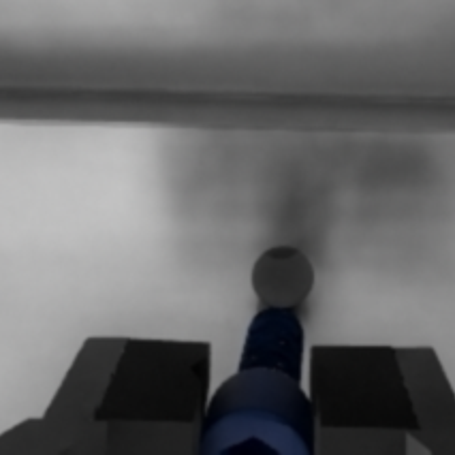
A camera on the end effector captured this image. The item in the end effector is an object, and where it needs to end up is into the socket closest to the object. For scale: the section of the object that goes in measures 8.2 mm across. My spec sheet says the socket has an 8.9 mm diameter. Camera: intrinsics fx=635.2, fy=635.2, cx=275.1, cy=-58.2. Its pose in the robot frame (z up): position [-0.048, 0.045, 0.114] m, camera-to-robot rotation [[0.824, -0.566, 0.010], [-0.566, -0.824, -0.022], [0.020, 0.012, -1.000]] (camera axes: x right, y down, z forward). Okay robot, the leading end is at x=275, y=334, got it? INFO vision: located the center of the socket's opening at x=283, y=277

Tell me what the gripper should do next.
Swing the object's back end 6 deg to the right and 6 deg further from the camera, pivoting on its leading end. Shift the object 1.4 mm to the right and 7.6 mm nearer to the camera. Then push it straight in.
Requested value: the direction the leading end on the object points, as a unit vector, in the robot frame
[0.03, -0.15, -0.99]
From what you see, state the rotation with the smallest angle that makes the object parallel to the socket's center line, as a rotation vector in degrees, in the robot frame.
[8, 2, 0]
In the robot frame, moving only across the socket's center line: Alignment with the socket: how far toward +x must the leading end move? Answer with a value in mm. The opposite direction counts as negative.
+5.2
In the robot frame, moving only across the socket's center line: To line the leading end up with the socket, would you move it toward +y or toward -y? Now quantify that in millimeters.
5.7 mm +y
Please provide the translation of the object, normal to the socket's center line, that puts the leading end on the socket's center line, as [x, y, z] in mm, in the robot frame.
[5.2, 5.7, 0.0]
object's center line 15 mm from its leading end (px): x=265, y=398
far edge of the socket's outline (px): x=284, y=307
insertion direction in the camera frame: [-0.02, -0.01, 1.00]
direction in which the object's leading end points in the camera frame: [0.08, 0.09, 0.99]
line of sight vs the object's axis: 27 deg
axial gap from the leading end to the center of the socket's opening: 1.4 mm
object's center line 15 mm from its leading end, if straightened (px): x=278, y=411
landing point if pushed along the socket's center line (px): x=275, y=328
